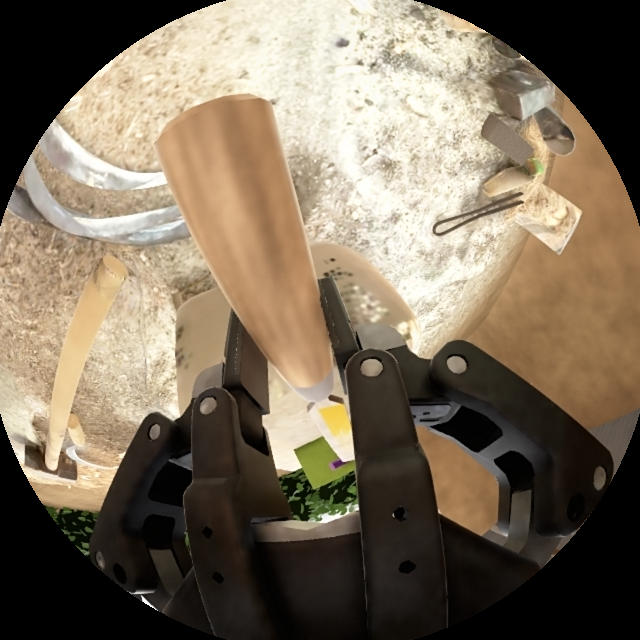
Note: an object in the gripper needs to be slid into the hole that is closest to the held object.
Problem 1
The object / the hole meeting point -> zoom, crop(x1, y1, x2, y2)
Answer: crop(300, 410, 400, 510)
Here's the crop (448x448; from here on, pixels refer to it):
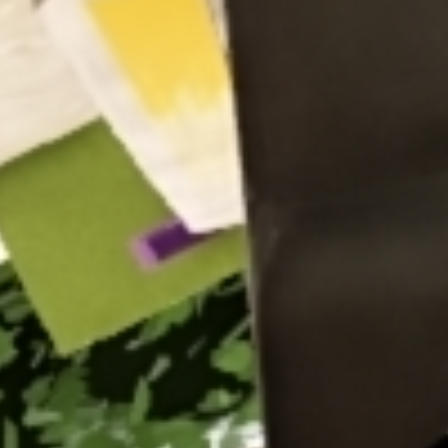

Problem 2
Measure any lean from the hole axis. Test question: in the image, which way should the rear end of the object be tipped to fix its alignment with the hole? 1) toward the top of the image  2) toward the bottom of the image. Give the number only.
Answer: 2

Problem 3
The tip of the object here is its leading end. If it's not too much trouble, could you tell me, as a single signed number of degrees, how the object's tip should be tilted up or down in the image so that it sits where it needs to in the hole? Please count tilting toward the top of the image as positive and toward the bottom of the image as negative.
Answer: +10°

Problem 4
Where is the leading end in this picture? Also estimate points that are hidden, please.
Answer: (229, 217)

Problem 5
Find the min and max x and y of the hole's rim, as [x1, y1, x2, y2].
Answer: [135, 197, 232, 266]

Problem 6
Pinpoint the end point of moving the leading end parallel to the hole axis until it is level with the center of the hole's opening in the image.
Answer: (229, 217)

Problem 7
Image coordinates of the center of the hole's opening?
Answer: (184, 232)

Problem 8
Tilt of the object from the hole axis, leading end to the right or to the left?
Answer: Right

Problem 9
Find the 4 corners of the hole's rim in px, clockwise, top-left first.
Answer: (135, 240), (217, 197), (232, 223), (149, 266)

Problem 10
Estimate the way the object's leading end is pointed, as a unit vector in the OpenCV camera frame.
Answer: [0.21, 0.70, 0.68]

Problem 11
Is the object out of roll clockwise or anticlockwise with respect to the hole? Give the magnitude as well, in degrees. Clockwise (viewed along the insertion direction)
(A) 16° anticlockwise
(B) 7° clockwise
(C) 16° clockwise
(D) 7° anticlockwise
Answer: C

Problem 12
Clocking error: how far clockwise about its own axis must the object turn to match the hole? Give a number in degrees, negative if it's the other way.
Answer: -16
